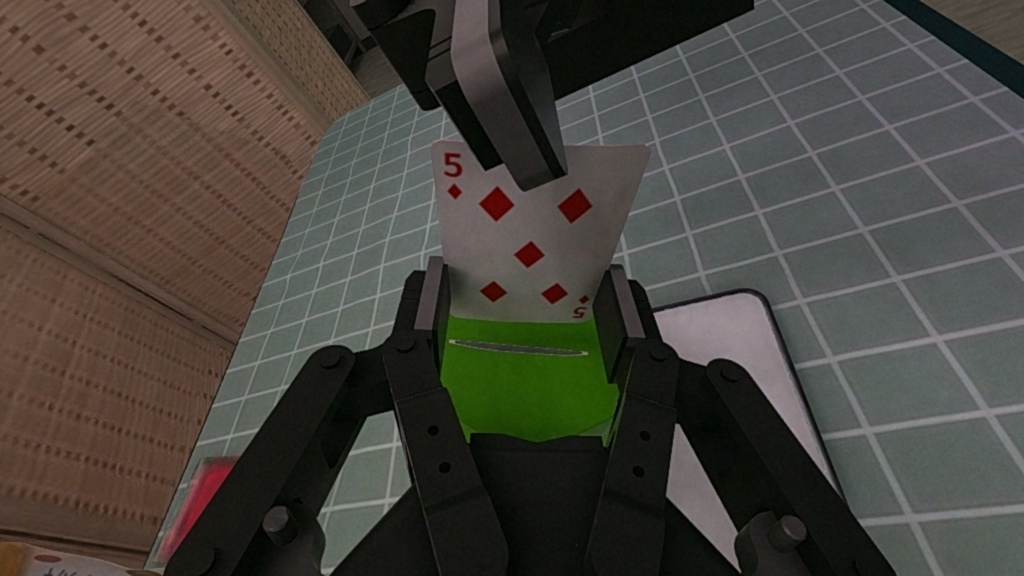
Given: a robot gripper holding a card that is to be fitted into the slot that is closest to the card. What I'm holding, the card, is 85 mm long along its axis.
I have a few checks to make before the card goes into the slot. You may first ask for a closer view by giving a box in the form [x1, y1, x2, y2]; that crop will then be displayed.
[290, 120, 650, 480]
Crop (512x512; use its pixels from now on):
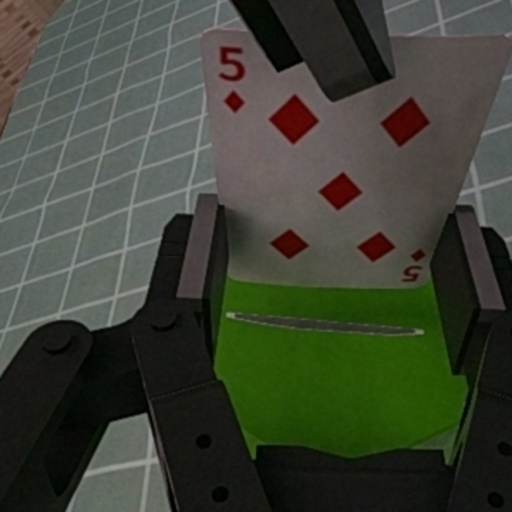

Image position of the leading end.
[326, 285]

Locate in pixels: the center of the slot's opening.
[326, 326]

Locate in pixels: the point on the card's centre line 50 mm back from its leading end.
[342, 168]

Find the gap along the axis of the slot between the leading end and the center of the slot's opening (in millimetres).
24.4 mm

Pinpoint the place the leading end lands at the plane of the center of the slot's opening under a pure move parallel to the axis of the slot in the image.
[313, 340]

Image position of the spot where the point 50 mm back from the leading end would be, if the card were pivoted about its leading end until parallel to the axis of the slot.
[362, 134]

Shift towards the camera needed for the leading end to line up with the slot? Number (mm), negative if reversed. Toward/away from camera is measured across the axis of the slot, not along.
-6.9

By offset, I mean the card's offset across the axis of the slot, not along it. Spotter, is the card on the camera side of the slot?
Yes

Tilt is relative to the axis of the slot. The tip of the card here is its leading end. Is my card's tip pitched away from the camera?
Yes.

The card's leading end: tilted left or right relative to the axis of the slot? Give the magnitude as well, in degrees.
Right, 3°

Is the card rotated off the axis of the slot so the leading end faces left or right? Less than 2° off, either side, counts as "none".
Right
